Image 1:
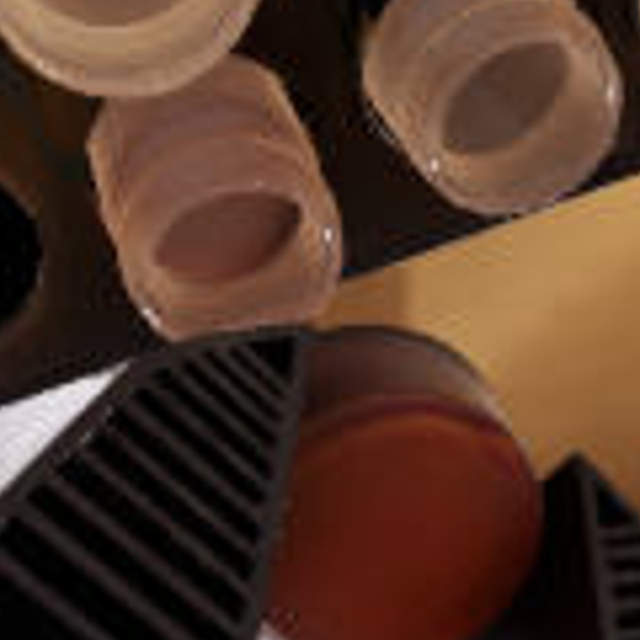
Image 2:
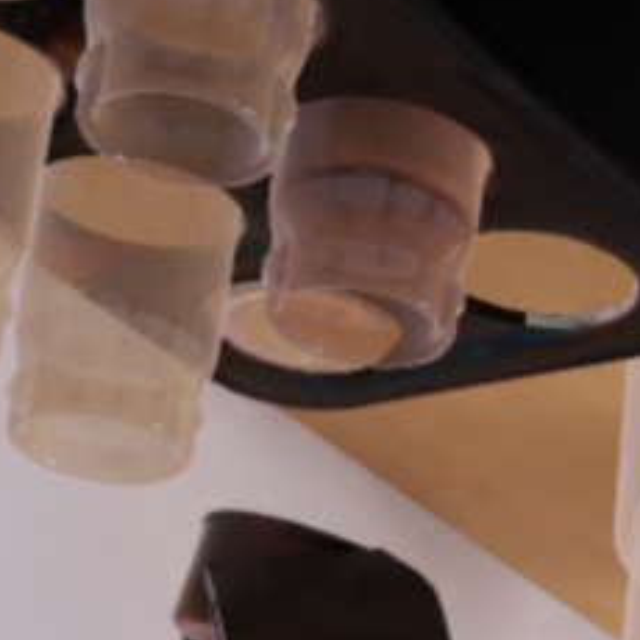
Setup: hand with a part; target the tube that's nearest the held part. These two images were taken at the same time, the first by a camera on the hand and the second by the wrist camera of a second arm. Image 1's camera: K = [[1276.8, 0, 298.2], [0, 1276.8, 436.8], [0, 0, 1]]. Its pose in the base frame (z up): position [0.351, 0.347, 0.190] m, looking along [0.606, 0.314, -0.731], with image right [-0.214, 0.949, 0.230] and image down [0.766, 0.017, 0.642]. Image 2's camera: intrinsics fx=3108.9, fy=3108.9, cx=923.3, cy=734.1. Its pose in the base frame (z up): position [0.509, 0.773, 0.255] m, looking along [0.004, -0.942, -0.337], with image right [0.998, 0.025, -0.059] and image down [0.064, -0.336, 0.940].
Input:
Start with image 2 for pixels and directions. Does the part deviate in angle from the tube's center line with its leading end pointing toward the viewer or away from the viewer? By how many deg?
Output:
10° toward

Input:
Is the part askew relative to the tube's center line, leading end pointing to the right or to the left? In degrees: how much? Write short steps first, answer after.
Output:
Leading end at [317, 555]
10 mm back along its center line: [292, 625]
If it were straight, that would be at [307, 625]
The difference has a component of 15.2 px to the left
At about 7.8 px/mm, that's 15.2 / 7.8 = 1.9 mm
Its back end leans asin(1.9 / 10) = 11° that way, so its leading end points to the right
Answer: 11° right

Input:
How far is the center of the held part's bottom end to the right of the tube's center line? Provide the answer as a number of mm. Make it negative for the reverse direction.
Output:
-1.4

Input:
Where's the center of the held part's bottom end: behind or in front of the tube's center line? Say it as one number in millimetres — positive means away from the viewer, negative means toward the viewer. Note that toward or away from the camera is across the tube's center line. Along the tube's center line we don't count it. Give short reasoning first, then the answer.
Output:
Image 2: leading end at [317, 555], tube at [358, 328]
Image 1: leading end at [354, 465], tube at [240, 272]
Let g be the gap along the axis, d the offset away from image 2's camera, and s the offset to the right in image 2
s ≈ -1.4 mm
In image 2 it looks 30.2 mm out along the axis: 0.9 g + 0.44 d = 30.2
In image 1 it looks 21.9 mm out along the axis: 0.58 g - 0.52 d + 0.63 s = 21.9
Solving: g = 35.6 mm, d = -4.1 mm
Answer: -4.1
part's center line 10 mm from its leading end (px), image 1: [375, 515]
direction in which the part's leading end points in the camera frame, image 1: [-0.16, -0.45, 0.88]
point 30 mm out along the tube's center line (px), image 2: [331, 529]
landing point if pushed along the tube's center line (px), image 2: [350, 312]
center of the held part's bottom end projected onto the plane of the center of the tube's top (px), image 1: [276, 270]
